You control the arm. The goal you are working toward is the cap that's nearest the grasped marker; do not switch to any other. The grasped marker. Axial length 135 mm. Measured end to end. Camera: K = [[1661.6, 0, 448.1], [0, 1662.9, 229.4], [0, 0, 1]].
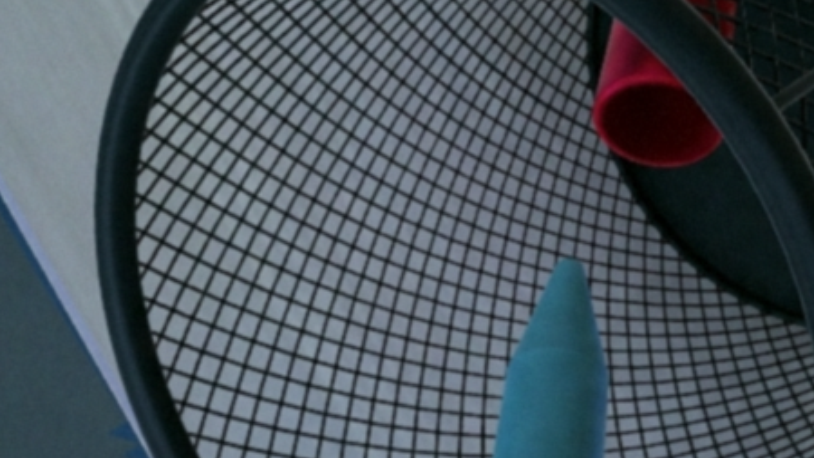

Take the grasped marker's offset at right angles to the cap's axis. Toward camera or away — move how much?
3 mm away from the camera.
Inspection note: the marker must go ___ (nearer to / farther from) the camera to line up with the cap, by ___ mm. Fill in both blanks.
Farther from, 3 mm
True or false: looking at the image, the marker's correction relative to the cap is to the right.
True
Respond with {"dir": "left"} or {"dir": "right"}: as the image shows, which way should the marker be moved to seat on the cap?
{"dir": "right"}
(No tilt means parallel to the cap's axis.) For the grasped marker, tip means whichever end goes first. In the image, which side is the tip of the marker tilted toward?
Left
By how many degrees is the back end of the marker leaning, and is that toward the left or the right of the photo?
3.6°, toward the right.
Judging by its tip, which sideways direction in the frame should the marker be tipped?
Right
